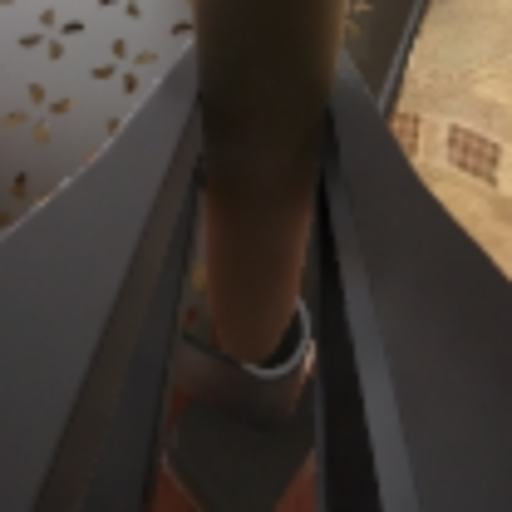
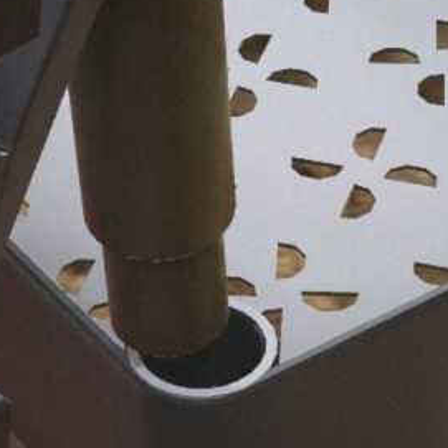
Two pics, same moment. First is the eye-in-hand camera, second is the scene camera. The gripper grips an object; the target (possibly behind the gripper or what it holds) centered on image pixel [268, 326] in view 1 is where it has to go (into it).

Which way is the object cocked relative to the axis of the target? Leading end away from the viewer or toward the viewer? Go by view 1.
away
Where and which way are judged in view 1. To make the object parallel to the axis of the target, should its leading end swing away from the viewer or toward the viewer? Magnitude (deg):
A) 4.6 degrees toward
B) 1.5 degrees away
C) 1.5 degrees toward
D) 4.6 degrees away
A
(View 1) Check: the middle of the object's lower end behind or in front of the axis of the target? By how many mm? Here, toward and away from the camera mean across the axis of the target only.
in front, 0.9 mm
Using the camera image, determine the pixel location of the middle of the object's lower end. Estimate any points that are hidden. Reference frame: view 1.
(250,324)
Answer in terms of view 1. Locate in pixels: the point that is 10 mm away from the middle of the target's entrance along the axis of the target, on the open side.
(269,306)
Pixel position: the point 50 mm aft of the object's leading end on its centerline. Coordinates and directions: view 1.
(256,225)
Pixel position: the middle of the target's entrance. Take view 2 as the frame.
(202,345)
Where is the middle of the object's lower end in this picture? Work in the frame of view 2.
(169,317)
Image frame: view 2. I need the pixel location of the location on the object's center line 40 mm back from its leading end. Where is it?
(144,49)
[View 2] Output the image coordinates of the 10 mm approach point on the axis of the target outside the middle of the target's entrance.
(200,279)
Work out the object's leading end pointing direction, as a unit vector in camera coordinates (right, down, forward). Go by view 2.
[0.05, 0.69, 0.73]
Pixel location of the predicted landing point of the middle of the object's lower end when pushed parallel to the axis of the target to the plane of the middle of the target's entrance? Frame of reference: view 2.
(170,338)
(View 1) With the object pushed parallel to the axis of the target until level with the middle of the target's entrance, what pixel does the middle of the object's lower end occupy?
(249,331)
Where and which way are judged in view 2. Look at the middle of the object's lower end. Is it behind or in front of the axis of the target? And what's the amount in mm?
behind, 1.4 mm
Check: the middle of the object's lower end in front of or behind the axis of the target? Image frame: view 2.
behind
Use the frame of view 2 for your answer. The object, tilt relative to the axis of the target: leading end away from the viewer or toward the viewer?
away
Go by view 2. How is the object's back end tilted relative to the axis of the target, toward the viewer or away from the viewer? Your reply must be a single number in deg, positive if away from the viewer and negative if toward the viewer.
-4.2
